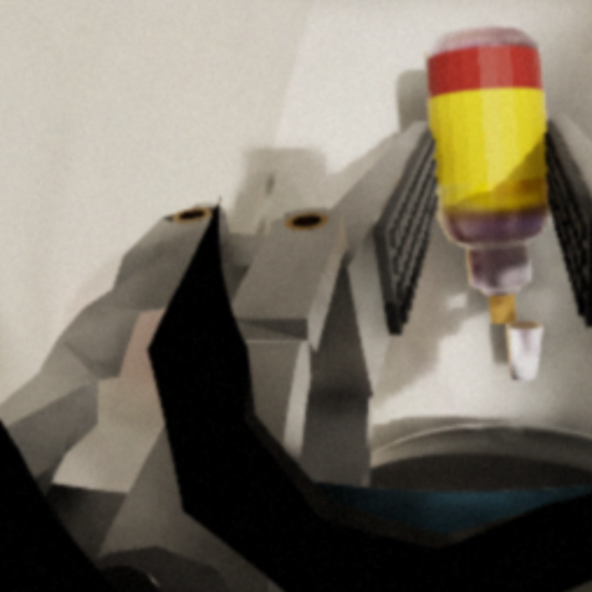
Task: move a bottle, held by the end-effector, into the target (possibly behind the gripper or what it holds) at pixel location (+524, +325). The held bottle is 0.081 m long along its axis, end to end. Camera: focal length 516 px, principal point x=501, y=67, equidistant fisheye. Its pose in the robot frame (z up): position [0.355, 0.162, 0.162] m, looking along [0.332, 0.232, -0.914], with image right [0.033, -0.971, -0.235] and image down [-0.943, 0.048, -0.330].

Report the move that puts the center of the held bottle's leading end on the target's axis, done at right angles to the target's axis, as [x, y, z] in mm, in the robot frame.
[0.4, -5.1, -4.7]

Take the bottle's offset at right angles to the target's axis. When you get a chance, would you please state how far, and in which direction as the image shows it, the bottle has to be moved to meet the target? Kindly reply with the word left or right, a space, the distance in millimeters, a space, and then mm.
right 5.9 mm

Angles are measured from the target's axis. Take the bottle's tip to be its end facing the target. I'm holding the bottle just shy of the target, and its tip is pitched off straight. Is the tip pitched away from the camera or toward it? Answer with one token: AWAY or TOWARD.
AWAY

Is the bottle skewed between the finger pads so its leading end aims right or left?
right

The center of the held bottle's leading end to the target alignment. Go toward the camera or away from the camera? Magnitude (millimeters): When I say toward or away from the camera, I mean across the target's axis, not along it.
Unclear from this view: somewhere between 1.0 mm away and 14.0 mm away. A closer look or another angle would help.

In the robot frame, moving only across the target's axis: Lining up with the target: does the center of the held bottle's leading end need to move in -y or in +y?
-y

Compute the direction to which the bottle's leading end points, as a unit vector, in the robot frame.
[-0.98, -0.07, -0.18]

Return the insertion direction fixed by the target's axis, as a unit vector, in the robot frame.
[-1.00, 0.00, -0.09]

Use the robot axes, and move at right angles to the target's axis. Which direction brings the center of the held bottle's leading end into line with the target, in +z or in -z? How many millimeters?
Hard to tell from this view: probably between 12.0 mm -z and 2.0 mm -z. A closer look or another angle would help.

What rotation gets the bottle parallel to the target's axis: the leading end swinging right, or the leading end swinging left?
left

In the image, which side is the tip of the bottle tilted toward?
Right

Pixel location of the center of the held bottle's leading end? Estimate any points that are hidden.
x=503, y=319

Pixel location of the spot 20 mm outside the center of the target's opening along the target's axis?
x=525, y=258

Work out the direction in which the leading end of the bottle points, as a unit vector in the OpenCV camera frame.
[0.08, 0.98, -0.18]

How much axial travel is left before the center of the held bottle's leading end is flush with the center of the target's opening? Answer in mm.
2.5 mm

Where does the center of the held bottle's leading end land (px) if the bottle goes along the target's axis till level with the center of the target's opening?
x=503, y=328

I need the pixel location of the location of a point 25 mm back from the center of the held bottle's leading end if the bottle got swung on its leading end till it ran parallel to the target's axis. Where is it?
x=504, y=234

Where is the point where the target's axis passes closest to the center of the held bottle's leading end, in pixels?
x=524, y=317
